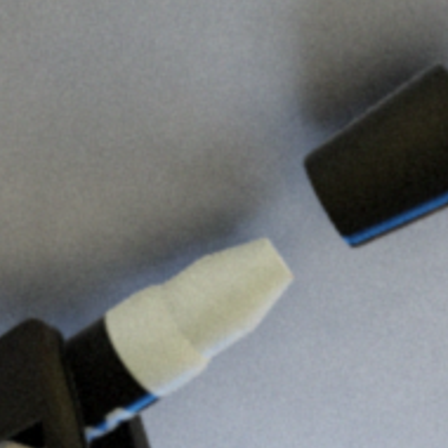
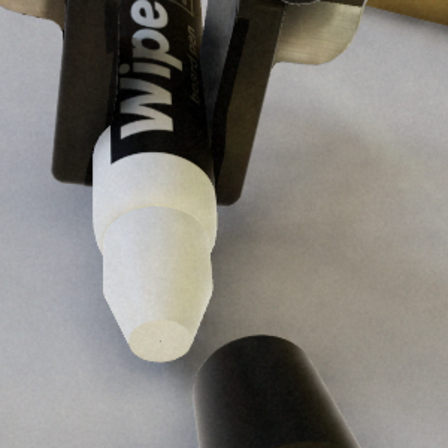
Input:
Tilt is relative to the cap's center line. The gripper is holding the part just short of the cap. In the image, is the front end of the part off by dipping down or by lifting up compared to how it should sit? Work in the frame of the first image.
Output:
up
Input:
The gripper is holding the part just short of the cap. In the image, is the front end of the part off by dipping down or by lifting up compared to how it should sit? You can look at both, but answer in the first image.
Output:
up
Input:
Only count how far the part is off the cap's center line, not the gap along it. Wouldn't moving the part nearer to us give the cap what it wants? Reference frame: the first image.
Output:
Yes
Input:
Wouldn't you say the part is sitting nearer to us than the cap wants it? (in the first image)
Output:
No
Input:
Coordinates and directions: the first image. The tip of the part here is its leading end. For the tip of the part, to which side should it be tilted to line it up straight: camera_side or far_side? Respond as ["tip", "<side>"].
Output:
["tip", "camera_side"]
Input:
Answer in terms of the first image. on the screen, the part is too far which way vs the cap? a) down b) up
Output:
a
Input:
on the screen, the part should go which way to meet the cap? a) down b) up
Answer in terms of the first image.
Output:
b
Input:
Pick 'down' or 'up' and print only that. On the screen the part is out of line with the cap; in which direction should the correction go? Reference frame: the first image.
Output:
up
